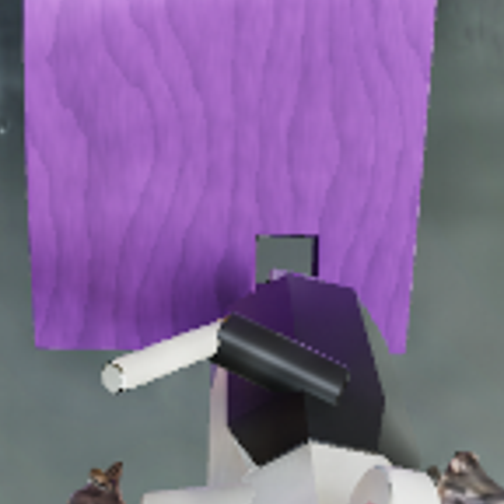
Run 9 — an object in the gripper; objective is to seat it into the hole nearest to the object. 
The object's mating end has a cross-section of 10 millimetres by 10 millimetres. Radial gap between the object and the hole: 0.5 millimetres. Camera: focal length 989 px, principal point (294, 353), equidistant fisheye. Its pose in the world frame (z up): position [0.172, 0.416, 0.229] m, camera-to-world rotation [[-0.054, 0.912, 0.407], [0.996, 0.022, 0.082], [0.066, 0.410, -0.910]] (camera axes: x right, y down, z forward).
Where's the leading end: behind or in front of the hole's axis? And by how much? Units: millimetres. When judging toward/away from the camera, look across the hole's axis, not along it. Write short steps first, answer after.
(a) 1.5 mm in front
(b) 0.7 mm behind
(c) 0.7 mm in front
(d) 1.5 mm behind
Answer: Leading end at (289, 290), hole at (285, 265)
Gap along the axis ≈ 9.2 mm
Pushed straight in, it lands at (286, 273)
Its miss has a component of 7.6 px away from the viewer
Scale that way ≈ 4.98 px/mm
Offset = 7.6 / 4.98 = 1.5 mm
Final answer: d
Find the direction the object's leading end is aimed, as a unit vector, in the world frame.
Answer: [-0.07, 0.00, -1.00]
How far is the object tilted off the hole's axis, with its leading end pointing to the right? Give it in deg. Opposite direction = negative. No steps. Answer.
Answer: 1
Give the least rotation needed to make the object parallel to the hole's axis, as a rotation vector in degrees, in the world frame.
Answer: [0, -4, 0]
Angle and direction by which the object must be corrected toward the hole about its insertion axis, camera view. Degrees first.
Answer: 12° counterclockwise
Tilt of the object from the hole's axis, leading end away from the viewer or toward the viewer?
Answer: toward
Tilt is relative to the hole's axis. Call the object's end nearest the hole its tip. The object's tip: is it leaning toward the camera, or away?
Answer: toward
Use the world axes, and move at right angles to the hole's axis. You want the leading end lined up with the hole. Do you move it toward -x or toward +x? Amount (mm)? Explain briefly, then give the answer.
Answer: Move to the right ≈ 0.0 mm, along [-0.22, 0.98, 0.00]
Move away from the viewer ≈ -1.5 mm, along [0.98, 0.22, 0.00]
x: 0.0 × -0.22 + -1.5 × 0.98 = -1.5 mm
Final answer: 1.5 mm -x
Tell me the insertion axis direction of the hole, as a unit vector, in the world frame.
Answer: [0.00, 0.00, -1.00]
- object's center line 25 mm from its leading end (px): (298, 355)
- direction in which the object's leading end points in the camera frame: [-0.06, -0.47, 0.88]
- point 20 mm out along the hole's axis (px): (292, 304)
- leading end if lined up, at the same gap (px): (288, 282)
